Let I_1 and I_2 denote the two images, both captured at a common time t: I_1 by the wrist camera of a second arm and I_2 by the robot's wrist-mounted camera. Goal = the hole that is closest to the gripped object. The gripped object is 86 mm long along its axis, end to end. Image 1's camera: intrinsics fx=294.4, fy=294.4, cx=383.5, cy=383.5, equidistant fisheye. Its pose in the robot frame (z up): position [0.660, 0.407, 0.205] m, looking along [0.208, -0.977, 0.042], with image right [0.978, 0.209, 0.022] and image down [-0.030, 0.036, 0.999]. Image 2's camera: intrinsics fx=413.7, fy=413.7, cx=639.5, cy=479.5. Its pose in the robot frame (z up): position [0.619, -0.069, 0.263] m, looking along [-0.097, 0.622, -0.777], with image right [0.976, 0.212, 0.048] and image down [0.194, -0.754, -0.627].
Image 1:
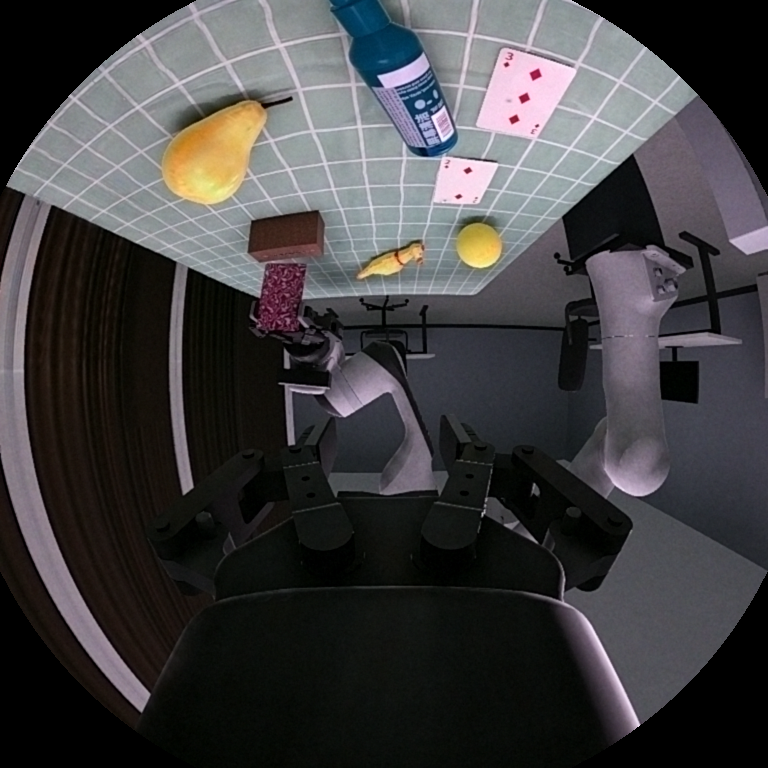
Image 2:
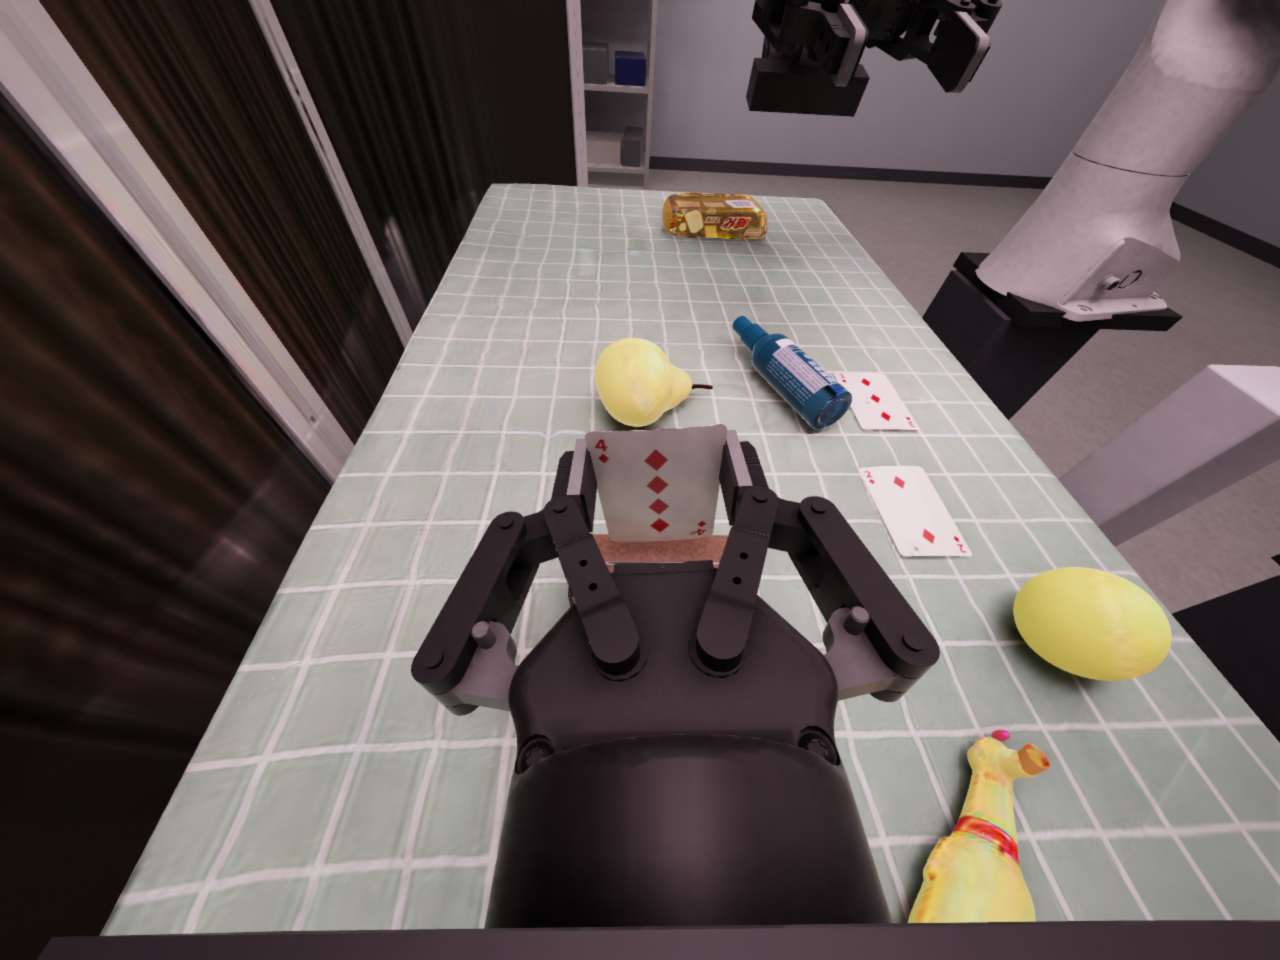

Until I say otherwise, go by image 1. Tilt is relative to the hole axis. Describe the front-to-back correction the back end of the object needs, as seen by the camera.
Leaning toward the camera
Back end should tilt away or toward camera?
toward
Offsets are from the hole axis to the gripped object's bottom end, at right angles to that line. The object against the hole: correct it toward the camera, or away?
away
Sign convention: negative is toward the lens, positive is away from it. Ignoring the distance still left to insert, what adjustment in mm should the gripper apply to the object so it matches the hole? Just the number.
6.9
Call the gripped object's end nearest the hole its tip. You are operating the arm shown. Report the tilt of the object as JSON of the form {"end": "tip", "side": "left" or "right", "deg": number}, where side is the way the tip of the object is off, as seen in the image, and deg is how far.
{"end": "tip", "side": "right", "deg": 6.0}
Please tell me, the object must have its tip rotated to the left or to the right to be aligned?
To the left.
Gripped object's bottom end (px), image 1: (286, 262)
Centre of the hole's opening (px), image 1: (288, 253)
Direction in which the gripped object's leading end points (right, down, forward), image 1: [0.09, -0.99, -0.06]
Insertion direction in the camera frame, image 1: [-0.02, -1.00, -0.04]
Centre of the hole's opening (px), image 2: (659, 564)
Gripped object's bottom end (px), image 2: (661, 539)
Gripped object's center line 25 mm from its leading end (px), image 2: (659, 515)
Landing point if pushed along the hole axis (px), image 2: (658, 553)
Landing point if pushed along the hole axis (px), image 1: (286, 251)
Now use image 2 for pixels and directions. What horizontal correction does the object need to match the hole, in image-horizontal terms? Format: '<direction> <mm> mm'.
right 1.2 mm
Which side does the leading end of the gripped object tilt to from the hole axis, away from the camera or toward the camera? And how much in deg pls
2.1° away
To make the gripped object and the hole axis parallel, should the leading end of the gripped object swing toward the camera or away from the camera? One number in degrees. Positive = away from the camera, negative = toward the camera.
-2.1
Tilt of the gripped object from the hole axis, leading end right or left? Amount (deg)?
6.4° right
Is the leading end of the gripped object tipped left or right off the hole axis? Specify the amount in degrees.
6.4° right
